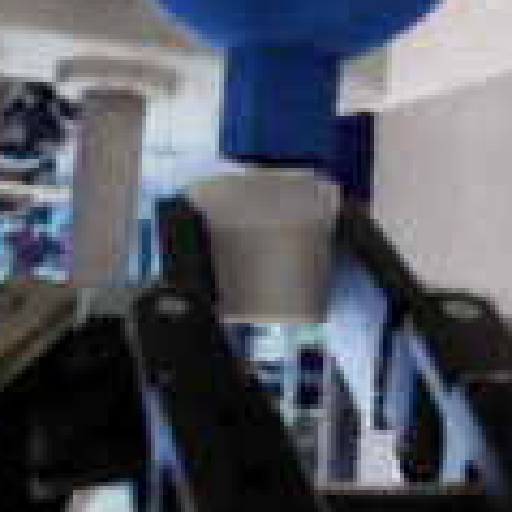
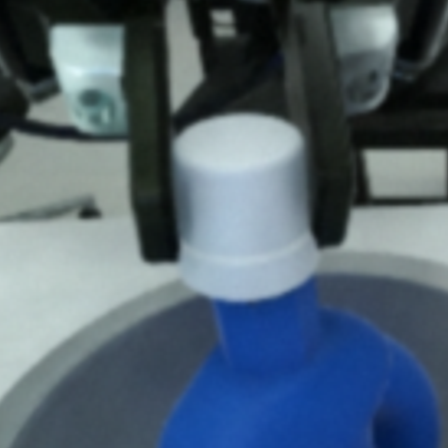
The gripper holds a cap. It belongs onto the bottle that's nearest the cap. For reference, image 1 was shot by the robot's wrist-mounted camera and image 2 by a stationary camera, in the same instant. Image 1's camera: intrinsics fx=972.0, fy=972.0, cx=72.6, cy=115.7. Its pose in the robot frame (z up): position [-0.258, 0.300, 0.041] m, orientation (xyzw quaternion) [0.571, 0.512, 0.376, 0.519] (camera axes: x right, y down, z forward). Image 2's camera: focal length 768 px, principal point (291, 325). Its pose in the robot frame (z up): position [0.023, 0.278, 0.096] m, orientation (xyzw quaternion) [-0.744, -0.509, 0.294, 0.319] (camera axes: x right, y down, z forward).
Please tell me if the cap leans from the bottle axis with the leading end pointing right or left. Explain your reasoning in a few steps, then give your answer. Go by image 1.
Leading end at (261, 184)
20 mm back along its center line: (262, 303)
If it were straight, that would be at (252, 303)
The difference has a component of 9.1 px right
At about 6.13 px/mm, that's 9.1 / 6.13 = 1.5 mm
Its back end leans asin(1.5 / 20) = 4° that way, so its leading end points left
Answer: Left
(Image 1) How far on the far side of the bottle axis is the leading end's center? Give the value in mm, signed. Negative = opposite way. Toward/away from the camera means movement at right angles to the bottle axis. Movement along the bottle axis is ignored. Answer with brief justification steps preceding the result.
Image 1: leading end at (261, 184), bottle at (275, 161)
Image 2: leading end at (248, 260), bottle at (258, 269)
Let g be the gap along the axis, d the offset away from image 1's camera, and s the offset to the right in image 1
s ≈ -2.0 mm
In image 1 it looks 4.1 mm out along the axis: 0.99 g + 0.15 d = 4.1
In image 2 it looks 1.9 mm out along the axis: 0.83 g - 0.55 d + 0.1 s = 1.9
Solving: g = 3.8 mm, d = 2.0 mm
Answer: 2.0
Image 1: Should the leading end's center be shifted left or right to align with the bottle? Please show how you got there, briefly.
Leading end at (261, 184), bottle at (275, 161)
Gap along the axis ≈ 3.8 mm
Pushed straight on, it lands at (262, 162)
Its miss has a component of 12.2 px left
Scale that way ≈ 6.01 px/mm
Offset = 12.2 / 6.01 = 2.0 mm
Answer: Right
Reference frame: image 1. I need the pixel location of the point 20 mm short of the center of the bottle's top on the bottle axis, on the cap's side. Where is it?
(267, 280)
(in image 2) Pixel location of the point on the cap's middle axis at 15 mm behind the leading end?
(241, 183)
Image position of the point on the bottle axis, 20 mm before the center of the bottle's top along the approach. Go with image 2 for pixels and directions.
(242, 170)
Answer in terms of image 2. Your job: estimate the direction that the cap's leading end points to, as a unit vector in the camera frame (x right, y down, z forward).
[0.04, 0.79, 0.61]
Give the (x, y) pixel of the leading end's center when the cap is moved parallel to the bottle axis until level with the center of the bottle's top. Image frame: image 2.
(251, 277)
